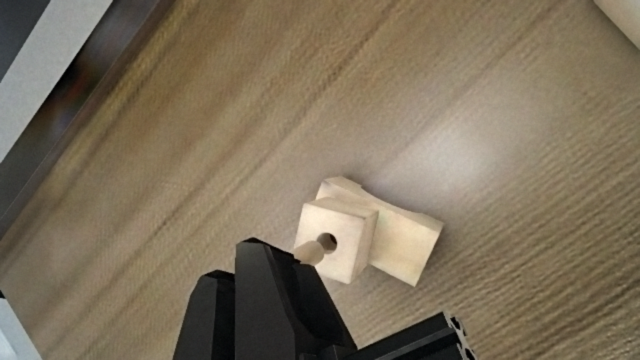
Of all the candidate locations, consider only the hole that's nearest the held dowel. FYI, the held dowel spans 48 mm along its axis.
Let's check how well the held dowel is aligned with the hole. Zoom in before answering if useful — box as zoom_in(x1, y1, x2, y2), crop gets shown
zoom_in(260, 190, 360, 290)
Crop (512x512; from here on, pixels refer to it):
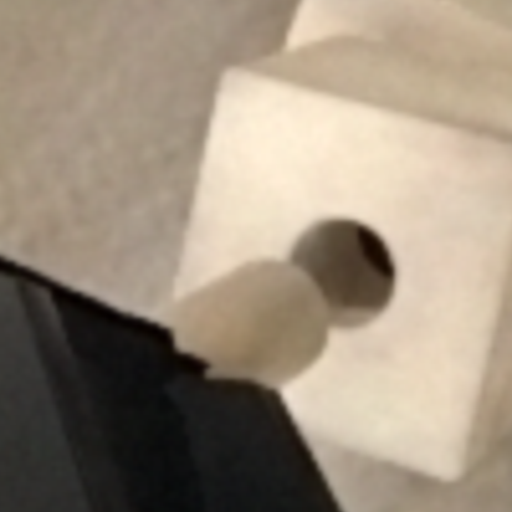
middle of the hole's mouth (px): (340, 274)
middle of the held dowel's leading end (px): (274, 317)
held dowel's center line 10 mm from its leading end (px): (223, 348)
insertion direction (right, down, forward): [0.35, -0.07, 0.93]
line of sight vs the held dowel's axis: 26 degrees
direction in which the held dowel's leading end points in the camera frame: [0.36, -0.07, 0.93]
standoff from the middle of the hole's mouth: 21.7 mm
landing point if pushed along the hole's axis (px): (367, 259)
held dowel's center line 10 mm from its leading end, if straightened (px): (224, 348)
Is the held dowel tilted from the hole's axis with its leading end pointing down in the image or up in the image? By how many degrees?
0 degrees
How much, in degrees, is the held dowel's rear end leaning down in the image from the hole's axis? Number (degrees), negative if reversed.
0
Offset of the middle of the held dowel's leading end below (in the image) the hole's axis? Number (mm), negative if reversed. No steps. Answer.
-1.5
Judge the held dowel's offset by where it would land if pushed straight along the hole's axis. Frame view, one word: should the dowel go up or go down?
down
